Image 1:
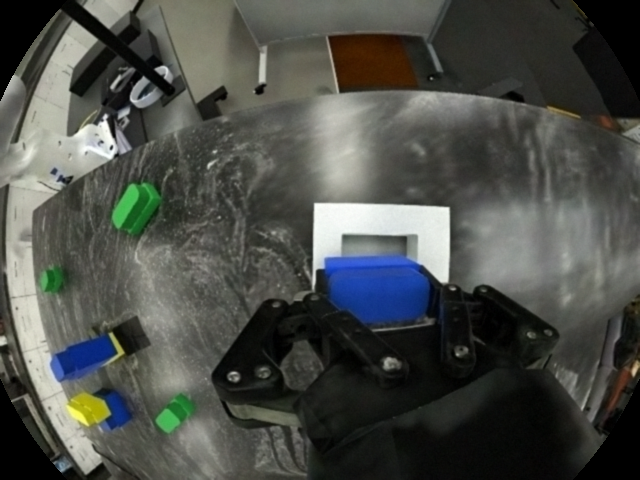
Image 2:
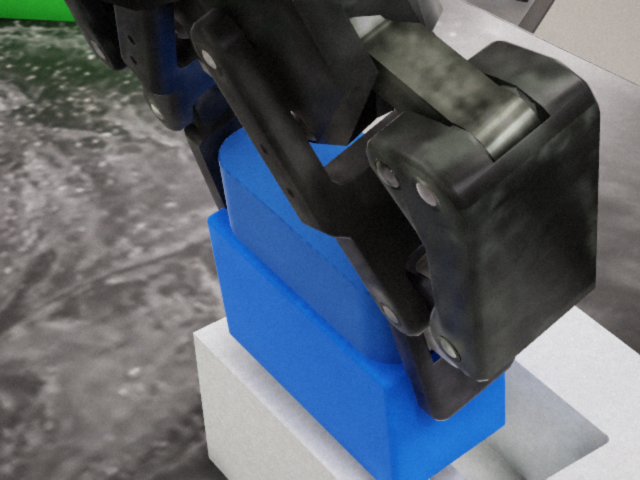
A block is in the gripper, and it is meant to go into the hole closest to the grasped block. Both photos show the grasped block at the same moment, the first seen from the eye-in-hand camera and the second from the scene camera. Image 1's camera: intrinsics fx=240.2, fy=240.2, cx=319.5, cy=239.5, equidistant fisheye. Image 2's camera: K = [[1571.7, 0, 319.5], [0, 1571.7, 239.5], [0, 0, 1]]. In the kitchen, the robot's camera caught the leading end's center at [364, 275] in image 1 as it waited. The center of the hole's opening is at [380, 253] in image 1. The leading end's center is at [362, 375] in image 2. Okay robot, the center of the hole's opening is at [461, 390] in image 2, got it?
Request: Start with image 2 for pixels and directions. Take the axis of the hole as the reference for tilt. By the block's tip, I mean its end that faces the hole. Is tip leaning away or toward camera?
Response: away
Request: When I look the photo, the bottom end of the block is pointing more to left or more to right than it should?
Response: right
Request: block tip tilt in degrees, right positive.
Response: 2.1
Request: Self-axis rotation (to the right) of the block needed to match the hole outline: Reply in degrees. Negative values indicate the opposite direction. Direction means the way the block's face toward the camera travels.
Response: -2.0
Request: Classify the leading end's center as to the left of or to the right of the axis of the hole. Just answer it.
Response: left
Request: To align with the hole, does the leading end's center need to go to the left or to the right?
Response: right
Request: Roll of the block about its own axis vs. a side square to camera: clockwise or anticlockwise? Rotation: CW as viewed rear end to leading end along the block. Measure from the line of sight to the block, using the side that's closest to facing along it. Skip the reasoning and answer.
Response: anticlockwise
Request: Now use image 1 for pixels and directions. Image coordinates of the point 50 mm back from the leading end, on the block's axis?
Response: [378, 295]
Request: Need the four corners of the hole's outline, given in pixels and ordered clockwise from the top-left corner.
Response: [341, 232], [417, 234], [416, 273], [340, 272]
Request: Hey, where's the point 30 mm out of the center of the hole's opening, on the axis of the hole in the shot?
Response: [387, 254]
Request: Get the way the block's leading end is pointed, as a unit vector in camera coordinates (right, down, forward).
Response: [0.00, -0.10, 1.00]
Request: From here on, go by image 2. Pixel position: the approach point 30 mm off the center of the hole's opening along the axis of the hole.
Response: [462, 289]
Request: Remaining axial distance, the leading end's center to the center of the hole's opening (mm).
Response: 5 mm
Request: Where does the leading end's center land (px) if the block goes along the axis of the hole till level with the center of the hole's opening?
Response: [363, 391]
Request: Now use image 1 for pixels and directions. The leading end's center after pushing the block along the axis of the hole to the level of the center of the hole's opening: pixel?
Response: [363, 274]
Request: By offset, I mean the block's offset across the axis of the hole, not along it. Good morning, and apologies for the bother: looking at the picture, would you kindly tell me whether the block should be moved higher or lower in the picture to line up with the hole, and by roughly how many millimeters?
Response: Higher, by 18 mm
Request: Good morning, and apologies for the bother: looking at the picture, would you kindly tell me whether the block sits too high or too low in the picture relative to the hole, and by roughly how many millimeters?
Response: Too low, by 18 mm
